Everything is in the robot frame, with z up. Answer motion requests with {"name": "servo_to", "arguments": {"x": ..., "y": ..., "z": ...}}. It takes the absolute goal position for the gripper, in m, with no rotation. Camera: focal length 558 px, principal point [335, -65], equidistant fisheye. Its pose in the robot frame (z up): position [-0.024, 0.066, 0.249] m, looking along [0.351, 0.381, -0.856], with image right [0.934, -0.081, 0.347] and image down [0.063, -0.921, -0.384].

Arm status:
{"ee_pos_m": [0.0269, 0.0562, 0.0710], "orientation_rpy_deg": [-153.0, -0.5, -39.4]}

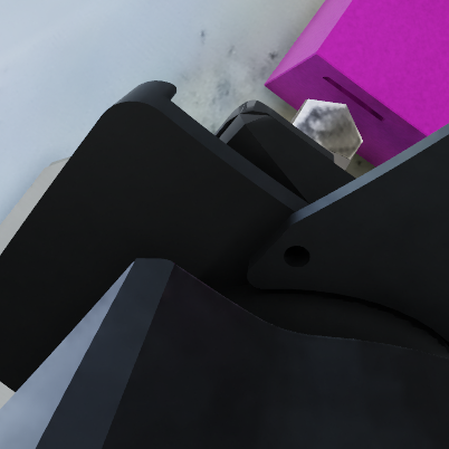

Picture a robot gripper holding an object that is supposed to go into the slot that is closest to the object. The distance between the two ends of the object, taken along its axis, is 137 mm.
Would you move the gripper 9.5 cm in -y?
{"name": "servo_to", "arguments": {"x": 0.0269, "y": -0.0388, "z": 0.0710}}
